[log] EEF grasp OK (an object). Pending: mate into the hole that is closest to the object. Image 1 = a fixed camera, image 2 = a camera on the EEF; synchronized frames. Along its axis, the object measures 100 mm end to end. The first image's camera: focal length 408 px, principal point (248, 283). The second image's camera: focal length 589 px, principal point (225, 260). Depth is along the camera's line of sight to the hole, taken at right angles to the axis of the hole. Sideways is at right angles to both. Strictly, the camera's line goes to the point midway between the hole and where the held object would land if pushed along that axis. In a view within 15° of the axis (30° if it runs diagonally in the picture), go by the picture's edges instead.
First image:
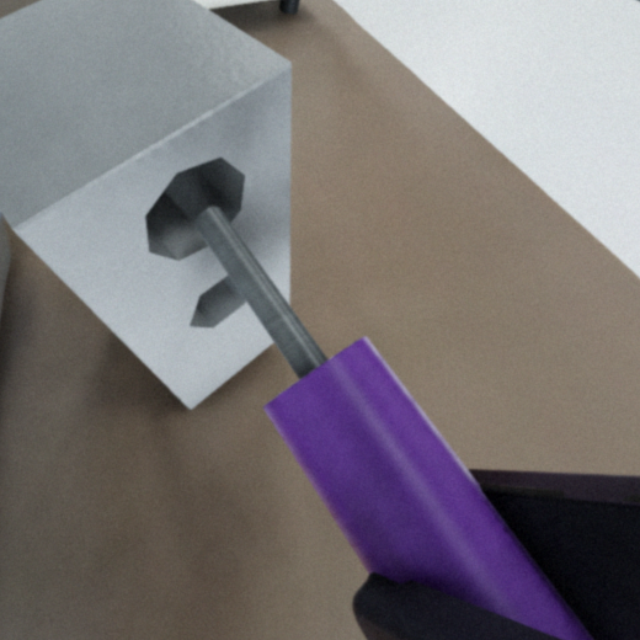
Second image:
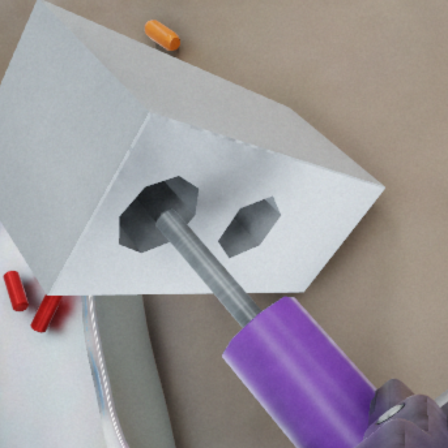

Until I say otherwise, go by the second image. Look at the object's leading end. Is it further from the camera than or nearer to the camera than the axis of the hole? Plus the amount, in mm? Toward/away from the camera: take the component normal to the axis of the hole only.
Nearer, 0.4 mm

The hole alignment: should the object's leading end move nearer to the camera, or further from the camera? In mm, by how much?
Further, 0.4 mm

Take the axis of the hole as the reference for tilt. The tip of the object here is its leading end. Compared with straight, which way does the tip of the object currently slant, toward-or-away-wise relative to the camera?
Toward the camera

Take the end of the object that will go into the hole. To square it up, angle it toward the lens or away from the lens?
Away from the lens

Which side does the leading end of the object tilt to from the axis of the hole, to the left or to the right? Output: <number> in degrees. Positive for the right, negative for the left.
-0.1

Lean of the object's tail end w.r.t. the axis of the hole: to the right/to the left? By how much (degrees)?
Right, 0.1 deg

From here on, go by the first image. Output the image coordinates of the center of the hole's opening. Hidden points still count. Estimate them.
(198, 213)

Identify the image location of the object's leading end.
(205, 214)

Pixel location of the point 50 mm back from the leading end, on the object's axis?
(365, 444)

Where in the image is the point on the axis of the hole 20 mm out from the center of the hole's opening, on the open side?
(263, 279)

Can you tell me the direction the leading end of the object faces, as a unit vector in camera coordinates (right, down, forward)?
[-0.55, -0.79, 0.27]

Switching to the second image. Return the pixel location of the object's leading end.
(163, 215)

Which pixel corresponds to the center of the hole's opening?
(159, 216)

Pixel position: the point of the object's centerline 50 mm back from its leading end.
(298, 373)

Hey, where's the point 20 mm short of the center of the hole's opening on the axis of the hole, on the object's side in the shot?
(204, 269)

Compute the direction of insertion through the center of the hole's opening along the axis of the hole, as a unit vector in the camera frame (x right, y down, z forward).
[-0.58, -0.65, 0.49]

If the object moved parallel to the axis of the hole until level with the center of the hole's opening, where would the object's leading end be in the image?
(161, 213)

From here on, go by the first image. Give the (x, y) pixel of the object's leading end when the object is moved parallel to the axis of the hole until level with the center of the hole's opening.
(201, 210)

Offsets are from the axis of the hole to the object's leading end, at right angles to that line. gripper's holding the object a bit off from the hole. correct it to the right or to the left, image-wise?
to the left

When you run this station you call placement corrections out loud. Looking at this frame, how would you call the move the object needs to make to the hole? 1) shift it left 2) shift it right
1

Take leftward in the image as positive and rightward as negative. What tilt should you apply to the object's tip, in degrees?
9.0°

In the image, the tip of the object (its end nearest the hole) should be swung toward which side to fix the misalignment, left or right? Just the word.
left
